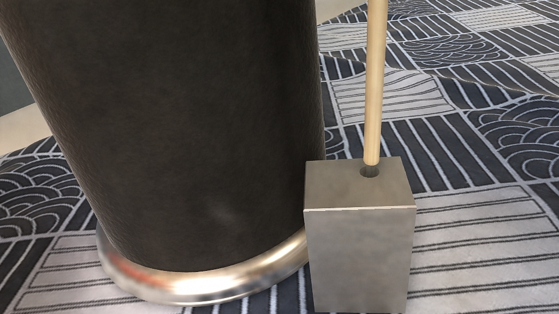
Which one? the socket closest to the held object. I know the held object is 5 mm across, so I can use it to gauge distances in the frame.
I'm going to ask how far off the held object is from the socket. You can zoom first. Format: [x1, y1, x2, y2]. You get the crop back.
[310, 80, 430, 200]
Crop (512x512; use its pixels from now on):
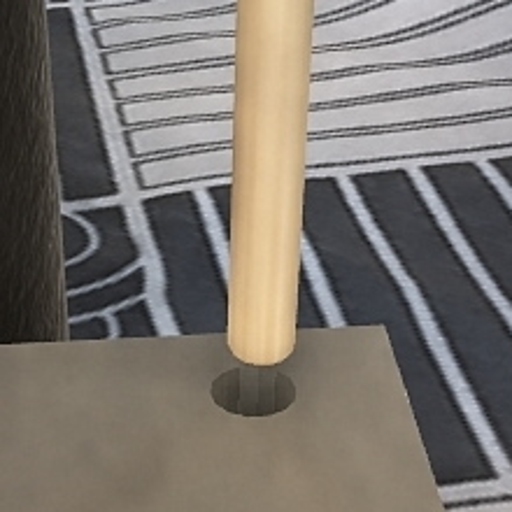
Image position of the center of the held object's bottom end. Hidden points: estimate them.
[260, 349]
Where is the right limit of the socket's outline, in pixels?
[297, 392]
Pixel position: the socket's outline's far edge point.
[253, 366]
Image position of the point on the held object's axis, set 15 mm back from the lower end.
[268, 177]
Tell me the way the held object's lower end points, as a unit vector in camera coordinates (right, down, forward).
[0.11, 0.81, 0.58]
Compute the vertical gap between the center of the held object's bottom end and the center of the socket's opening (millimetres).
2.4
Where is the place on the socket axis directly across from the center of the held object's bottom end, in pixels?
[253, 364]
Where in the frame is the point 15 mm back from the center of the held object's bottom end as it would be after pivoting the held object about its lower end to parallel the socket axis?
[263, 174]
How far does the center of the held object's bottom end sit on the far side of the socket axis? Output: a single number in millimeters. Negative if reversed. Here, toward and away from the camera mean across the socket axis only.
2.0
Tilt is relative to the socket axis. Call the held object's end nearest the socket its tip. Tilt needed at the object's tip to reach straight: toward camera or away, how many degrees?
Toward, 2°
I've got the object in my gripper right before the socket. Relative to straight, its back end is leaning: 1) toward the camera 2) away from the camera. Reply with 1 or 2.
1
